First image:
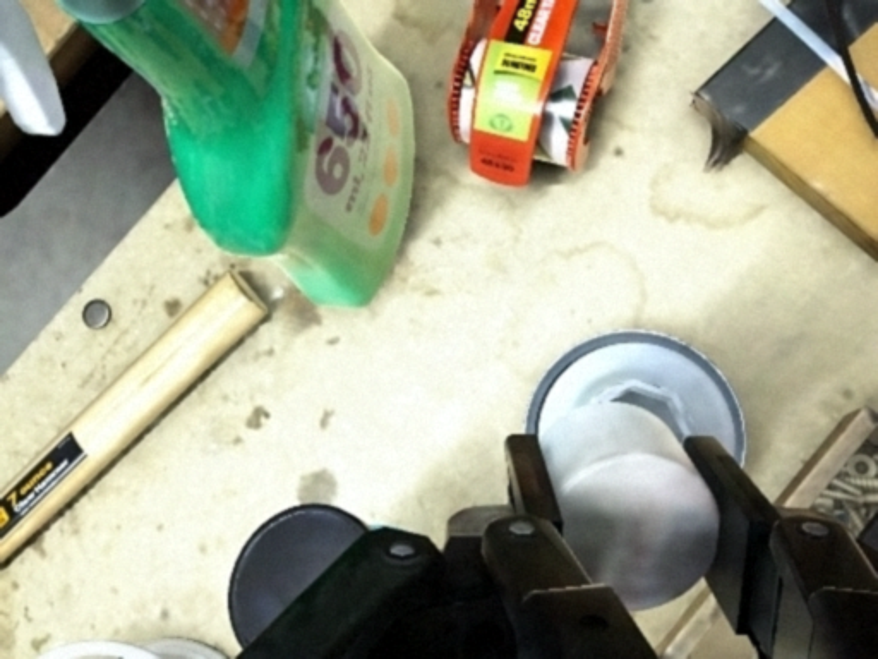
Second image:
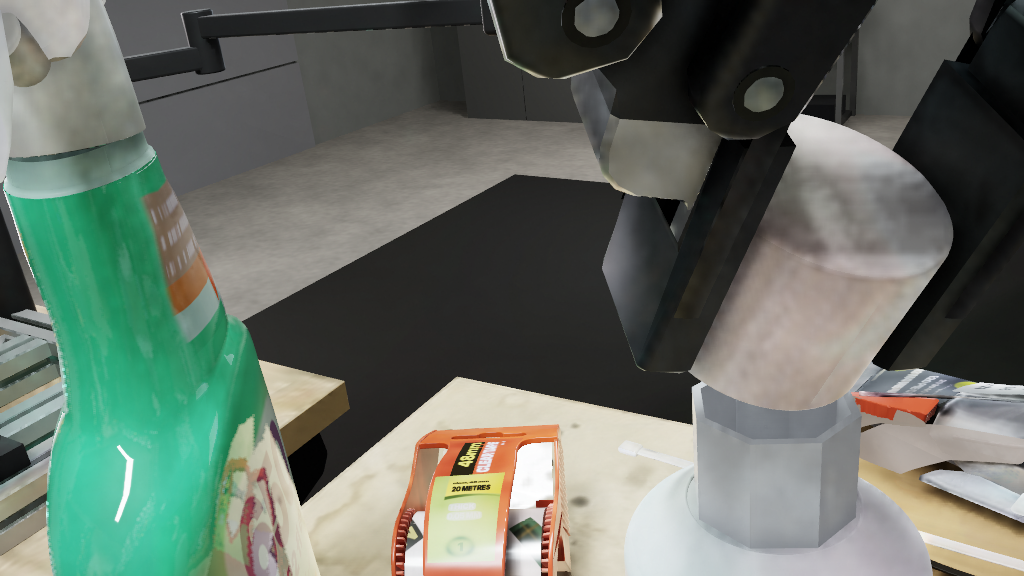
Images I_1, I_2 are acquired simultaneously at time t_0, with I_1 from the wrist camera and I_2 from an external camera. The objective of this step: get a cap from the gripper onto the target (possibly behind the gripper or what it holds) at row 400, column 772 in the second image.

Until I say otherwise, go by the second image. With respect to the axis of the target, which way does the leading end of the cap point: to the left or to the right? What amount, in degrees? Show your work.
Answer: Leading end at x=752, y=321
20 mm back along its center line: x=809, y=217
If it were straight, that would be at x=752, y=188
The difference has a component of 57.1 px to the right
At about 7.91 px/mm, that's 57.1 / 7.91 = 7.2 mm
Its tail end leans asin(7.2 / 20) = 21° that way, so its leading end points to the left
Answer: Left, 21°
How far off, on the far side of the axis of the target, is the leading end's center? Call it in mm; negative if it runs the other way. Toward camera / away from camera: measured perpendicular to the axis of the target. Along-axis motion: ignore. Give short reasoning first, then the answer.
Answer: Leading end at x=752, y=321, target at x=772, y=400
Gap along the axis ≈ 19.0 mm
Pushed straight on, it lands at x=752, y=433
Its miss has a component of 33.4 px nearer to the camera
Scale that way ≈ 3.37 px/mm
Offset = 33.4 / 3.37 = 9.9 mm
Answer: -9.9
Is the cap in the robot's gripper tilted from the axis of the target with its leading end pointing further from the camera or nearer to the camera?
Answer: Further
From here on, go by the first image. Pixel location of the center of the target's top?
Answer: x=637, y=437
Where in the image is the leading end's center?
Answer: x=605, y=472
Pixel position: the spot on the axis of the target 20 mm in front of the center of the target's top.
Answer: x=639, y=437
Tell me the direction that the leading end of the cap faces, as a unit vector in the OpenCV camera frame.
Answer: [0.00, -0.29, 0.96]
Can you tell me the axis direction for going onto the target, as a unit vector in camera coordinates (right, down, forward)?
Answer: [0.21, 0.13, 0.97]
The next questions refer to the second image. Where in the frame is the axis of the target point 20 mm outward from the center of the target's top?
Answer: x=773, y=287
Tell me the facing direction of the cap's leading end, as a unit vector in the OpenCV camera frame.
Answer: [-0.18, 0.70, 0.69]
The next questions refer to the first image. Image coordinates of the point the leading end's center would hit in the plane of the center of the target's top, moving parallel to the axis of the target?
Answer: x=606, y=469
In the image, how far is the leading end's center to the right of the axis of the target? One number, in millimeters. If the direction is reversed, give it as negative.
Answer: -7.2
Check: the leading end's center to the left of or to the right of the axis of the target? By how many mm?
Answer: Left, 7.2 mm
